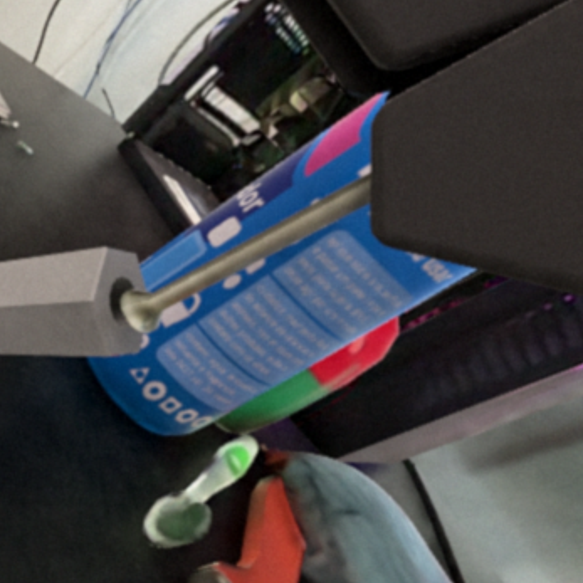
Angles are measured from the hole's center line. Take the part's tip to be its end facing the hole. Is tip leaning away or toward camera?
away

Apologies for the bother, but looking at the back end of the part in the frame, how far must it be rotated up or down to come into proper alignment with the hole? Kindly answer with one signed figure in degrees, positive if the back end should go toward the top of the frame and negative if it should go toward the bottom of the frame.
-24°

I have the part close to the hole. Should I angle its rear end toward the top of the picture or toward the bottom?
Bottom

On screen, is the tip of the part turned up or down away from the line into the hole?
down

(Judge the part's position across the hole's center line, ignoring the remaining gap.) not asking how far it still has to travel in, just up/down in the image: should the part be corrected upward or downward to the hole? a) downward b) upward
b

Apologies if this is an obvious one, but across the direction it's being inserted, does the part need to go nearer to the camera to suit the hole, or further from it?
further

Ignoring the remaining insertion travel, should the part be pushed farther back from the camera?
Yes.
